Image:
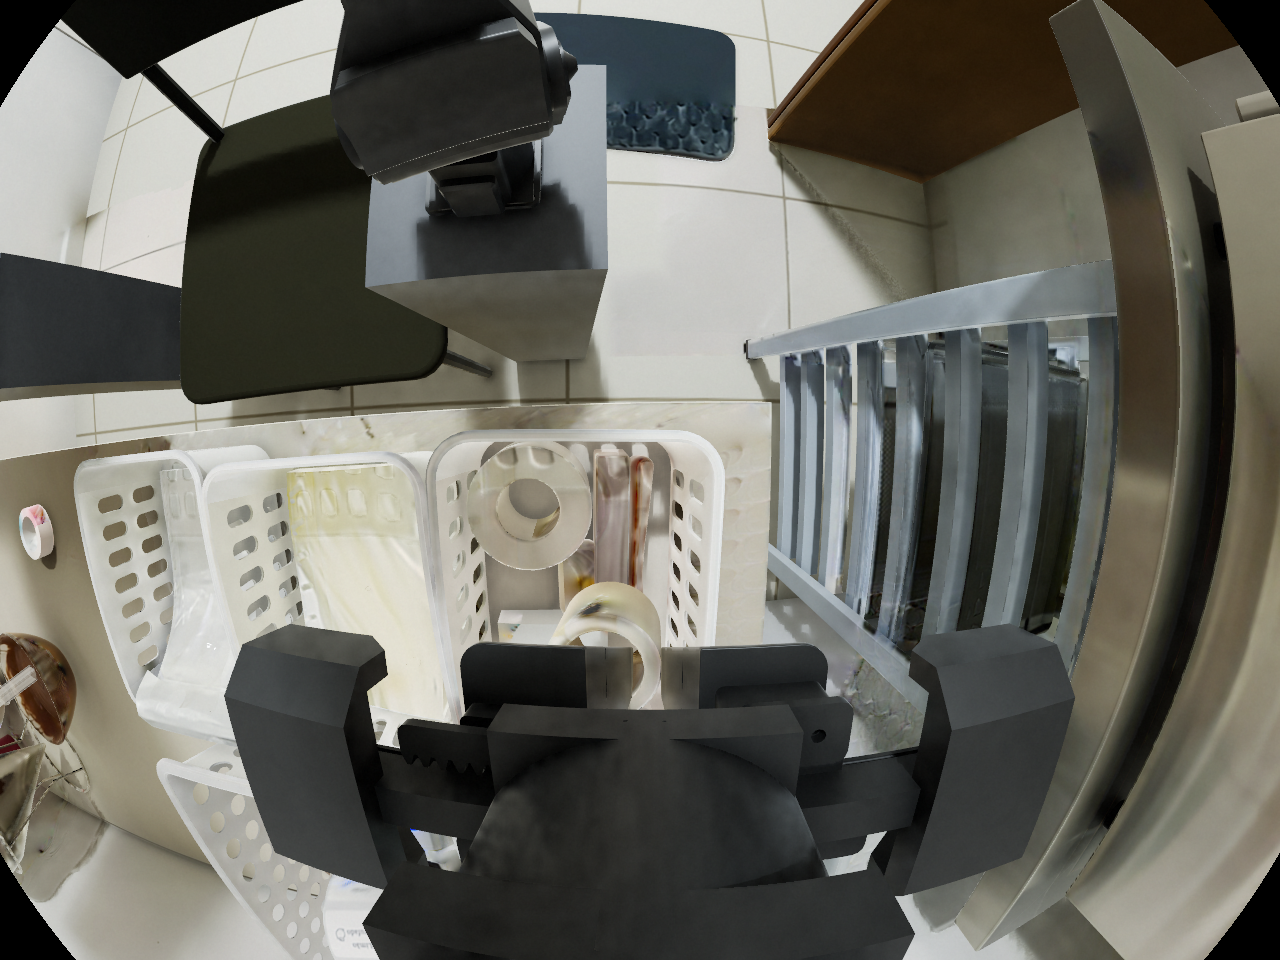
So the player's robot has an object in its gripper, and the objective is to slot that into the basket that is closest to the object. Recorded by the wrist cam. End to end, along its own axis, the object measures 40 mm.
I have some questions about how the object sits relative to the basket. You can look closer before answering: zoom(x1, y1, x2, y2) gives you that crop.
zoom(350, 230, 910, 790)
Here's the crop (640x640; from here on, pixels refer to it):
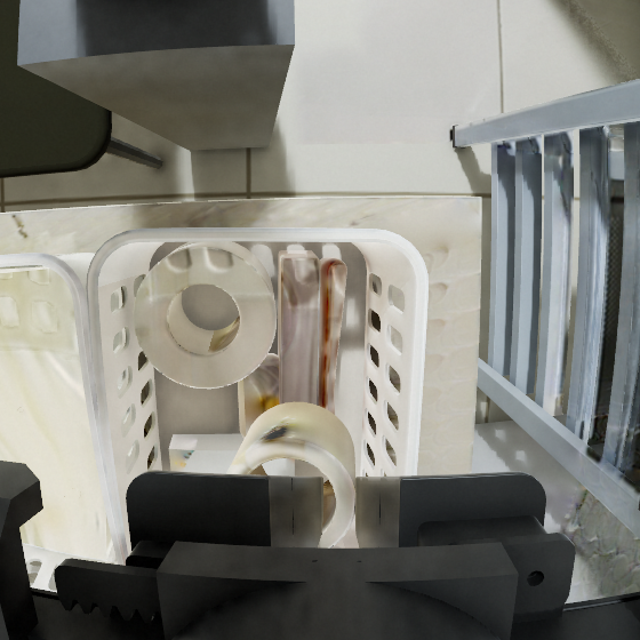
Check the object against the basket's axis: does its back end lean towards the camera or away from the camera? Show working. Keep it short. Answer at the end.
If it were straight, the object would be seen about 27° from end-on
It's seen about 21° from end-on
Its back end leans 27 - 21 = 6° towards the camera, so its leading end points away from the camera
Answer: Towards
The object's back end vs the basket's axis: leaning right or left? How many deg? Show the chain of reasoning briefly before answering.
Leading end at (298, 455)
10 mm back along its center line: (296, 465)
If it were straight, that would be at (300, 467)
The difference has a component of 4.2 px left
At about 2.94 px/mm, that's 4.2 / 2.94 = 1.4 mm
Its back end leans asin(1.4 / 10) = 8° that way, so its leading end points right
Answer: Left, 8 degrees
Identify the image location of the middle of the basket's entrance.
(260, 446)
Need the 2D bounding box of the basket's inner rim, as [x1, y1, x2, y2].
[94, 241, 421, 600]
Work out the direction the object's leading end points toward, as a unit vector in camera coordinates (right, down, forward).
[0.03, -0.07, 1.00]
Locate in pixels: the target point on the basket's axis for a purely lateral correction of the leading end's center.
(260, 459)
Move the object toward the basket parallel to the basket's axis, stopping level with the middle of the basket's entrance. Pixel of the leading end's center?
(296, 442)
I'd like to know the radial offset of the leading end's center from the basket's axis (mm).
13.9 mm
